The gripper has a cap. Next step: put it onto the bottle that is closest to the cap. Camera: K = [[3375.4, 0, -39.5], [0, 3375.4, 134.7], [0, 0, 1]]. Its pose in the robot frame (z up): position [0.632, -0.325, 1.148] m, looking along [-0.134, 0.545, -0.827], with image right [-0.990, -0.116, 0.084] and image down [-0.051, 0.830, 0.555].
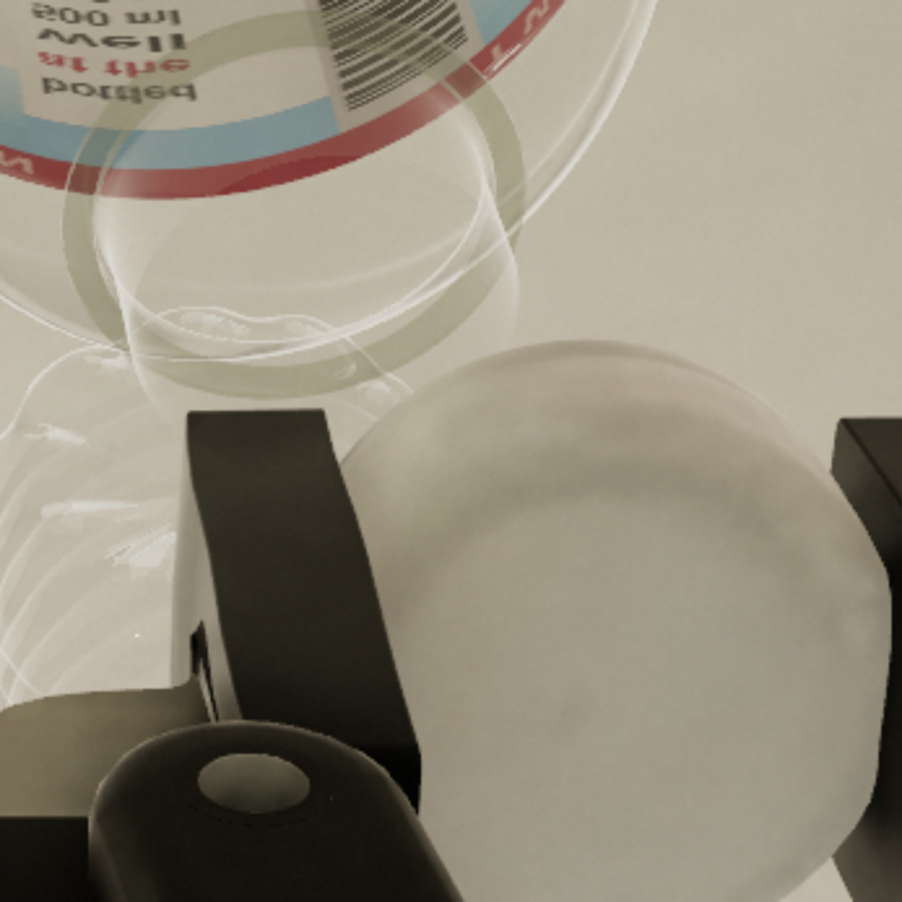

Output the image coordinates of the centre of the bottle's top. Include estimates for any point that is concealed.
[324, 317]

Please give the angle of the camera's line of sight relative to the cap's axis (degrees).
24°

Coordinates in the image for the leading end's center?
[571, 609]

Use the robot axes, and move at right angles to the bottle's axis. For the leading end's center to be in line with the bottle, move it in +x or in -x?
+x

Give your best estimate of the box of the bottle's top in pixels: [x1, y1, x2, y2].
[128, 154, 520, 469]

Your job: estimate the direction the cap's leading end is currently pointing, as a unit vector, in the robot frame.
[-0.11, 0.33, -0.94]

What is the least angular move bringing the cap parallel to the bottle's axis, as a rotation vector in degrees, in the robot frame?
[-20, -6, 0]

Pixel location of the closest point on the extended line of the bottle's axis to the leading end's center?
[421, 654]

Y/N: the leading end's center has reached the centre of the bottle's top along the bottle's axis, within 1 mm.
no

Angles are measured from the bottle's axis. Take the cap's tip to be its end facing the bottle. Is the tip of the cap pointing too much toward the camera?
No

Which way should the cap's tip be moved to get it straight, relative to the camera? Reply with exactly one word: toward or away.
toward

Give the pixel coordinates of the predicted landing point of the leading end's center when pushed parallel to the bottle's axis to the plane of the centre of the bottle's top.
[455, 277]

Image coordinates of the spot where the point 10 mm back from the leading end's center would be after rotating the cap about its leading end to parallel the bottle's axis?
[620, 751]

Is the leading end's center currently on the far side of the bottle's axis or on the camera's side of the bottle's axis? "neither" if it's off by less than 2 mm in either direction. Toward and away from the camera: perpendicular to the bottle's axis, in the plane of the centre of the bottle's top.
neither
